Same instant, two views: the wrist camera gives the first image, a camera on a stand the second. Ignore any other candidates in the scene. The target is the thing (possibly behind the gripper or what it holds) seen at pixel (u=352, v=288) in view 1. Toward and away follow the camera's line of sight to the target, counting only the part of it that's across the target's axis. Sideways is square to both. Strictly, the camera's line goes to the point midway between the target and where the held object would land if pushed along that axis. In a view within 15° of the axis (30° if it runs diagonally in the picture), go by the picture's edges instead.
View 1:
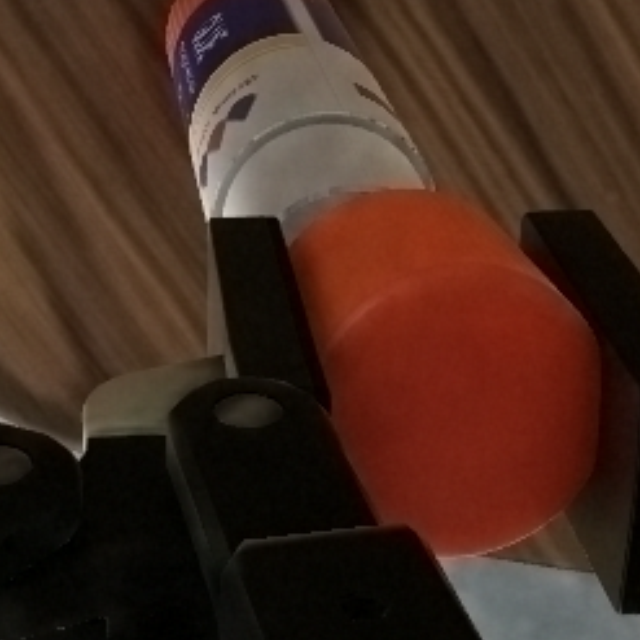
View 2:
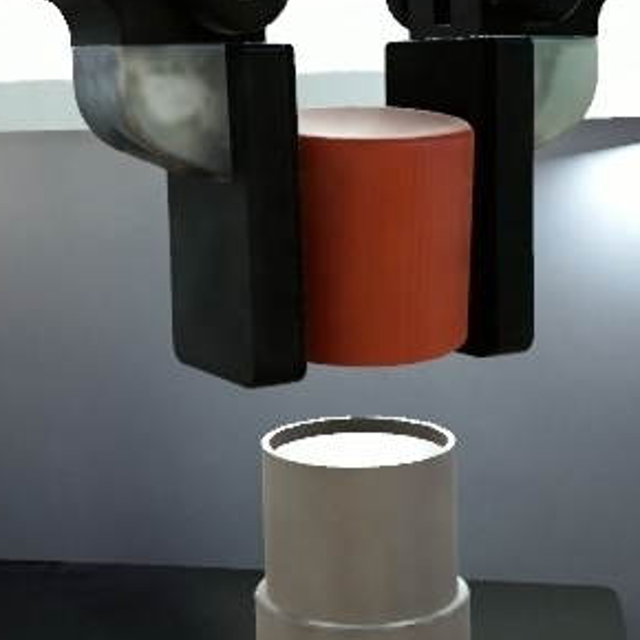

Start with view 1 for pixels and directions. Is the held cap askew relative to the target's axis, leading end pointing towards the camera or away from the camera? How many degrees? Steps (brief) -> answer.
Leading end at [397, 320]
20 mm back along its center line: [444, 394]
If it were straight, that would be at [441, 419]
The difference has a component of 20.8 px towards the camera
At about 10.03 px/mm, that's 20.8 / 10.03 = 2.1 mm
Its tail end leans asin(2.1 / 20) = 6° that way, so its leading end points away from the camera
Answer: 6 deg away
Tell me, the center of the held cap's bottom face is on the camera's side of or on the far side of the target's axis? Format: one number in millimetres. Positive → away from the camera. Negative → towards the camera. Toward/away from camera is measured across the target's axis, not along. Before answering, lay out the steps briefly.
View 1: leading end at [397, 320], target at [352, 288]
View 2: leading end at [353, 332], target at [357, 440]
Let g be the gap along the axis, d the offset away from view 1's camera, and s the offset to the right in view 1
s ≈ 3.0 mm
In view 1 it looks 4.5 mm out along the axis: 0.44 g + 0.9 d - 0.02 s = 4.5
In view 2 it looks 12.8 mm out along the axis: 0.97 g + 0.15 d - 0.21 s = 12.8
Solving: g = 14.1 mm, d = -1.8 mm
Answer: -1.8
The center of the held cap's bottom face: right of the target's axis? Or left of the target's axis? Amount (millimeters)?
3.0 mm right
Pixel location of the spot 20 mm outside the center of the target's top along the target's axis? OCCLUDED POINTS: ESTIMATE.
[387, 375]
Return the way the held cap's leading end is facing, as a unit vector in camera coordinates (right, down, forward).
[-0.08, -0.25, 0.96]
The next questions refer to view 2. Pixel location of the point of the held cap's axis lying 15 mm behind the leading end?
[356, 209]
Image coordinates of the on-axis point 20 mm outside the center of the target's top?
[353, 279]
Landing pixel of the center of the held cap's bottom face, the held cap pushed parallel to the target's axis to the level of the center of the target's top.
[356, 447]
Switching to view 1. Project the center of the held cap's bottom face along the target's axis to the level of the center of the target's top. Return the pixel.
[371, 262]
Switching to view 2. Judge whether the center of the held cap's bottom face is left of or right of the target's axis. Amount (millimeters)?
0.2 mm left
